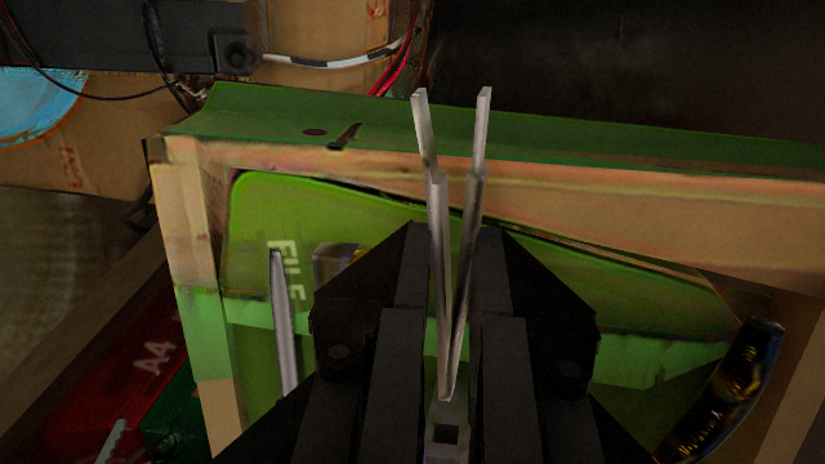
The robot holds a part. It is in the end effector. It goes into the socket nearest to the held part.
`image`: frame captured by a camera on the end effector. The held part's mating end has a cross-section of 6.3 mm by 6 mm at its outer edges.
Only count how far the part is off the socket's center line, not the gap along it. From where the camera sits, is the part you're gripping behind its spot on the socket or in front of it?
In front
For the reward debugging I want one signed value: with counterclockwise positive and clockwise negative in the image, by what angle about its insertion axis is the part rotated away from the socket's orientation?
-9.9°
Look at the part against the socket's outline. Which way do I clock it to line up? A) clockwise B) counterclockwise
B
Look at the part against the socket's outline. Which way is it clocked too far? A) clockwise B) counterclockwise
A
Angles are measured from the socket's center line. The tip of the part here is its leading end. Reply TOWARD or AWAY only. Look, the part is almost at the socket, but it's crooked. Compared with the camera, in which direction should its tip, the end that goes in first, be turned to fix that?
TOWARD
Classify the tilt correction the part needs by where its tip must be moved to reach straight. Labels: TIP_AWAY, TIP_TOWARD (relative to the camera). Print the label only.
TIP_TOWARD
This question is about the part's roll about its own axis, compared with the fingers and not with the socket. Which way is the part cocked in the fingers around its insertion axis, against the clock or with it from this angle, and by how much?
With the clock, 13.9°
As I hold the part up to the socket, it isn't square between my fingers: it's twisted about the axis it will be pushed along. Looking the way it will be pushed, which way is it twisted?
Clockwise
